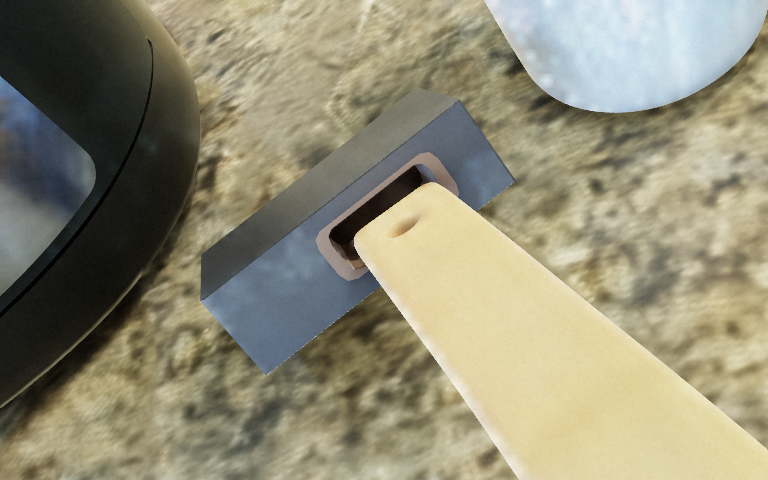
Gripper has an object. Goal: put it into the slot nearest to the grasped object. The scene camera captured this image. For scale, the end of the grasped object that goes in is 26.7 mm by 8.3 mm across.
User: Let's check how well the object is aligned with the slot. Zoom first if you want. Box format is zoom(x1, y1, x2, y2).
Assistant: zoom(330, 100, 560, 330)
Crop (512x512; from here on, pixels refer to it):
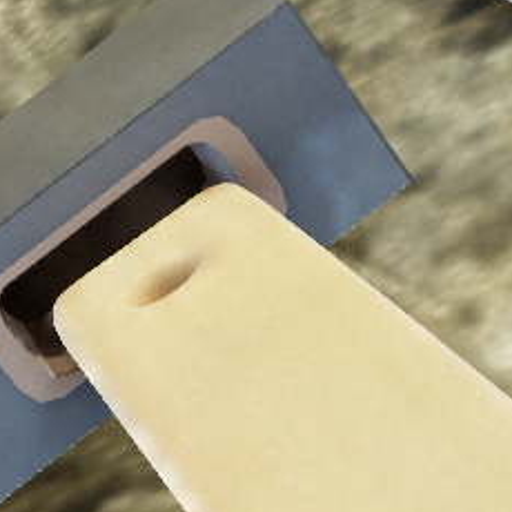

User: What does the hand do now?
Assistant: Turn the object 2° counterclockwise, as seen from its back end. Then guide it straight in.
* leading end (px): x=150, y=263
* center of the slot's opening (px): x=129, y=260
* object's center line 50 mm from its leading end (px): x=270, y=389
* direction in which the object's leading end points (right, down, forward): [-0.20, -0.25, 0.95]
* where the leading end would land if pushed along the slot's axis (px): x=143, y=255
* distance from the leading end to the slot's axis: 1.7 mm
